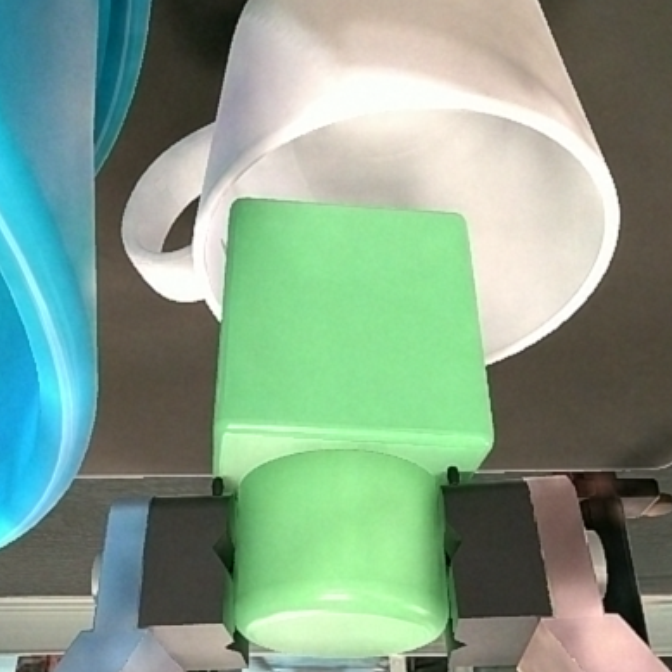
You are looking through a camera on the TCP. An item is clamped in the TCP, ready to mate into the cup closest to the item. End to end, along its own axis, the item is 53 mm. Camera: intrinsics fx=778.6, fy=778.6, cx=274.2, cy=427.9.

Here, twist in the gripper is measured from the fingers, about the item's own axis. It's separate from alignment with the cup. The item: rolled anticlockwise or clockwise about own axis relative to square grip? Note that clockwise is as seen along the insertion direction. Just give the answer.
clockwise

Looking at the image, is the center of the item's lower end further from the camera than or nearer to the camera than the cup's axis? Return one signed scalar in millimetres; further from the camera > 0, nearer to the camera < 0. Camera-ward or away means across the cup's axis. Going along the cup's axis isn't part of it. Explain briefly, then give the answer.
Leading end at [334, 278], cup at [396, 270]
Gap along the axis ≈ 3.2 mm
Pushed straight in, it lands at [333, 261]
Its miss has a component of 13.7 px nearer to the camera
Scale that way ≈ 4.31 px/mm
Offset = 13.7 / 4.31 = 3.2 mm
Answer: -3.2

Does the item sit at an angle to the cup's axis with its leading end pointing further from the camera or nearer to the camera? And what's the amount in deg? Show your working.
If it were straight, the item would be seen about 51° from end-on
It's seen about 50° from end-on
Its tail end leans 51 - 50 = 1° nearer to the camera, so its leading end points further from the camera
Answer: further, 1°

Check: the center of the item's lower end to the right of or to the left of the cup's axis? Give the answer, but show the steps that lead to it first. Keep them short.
Leading end at [334, 278], cup at [396, 270]
Gap along the axis ≈ 3.2 mm
Pushed straight in, it lands at [333, 261]
Its miss has a component of 61.6 px to the left
Scale that way ≈ 6.67 px/mm
Offset = 61.6 / 6.67 = 9.2 mm
Answer: left

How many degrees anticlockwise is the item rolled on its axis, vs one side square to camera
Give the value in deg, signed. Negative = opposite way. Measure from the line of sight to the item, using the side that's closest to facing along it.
-8
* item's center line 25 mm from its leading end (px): [336, 425]
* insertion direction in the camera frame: [0.01, -0.88, 0.47]
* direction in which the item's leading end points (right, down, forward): [0.03, -0.87, 0.49]
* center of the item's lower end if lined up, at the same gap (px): [397, 287]
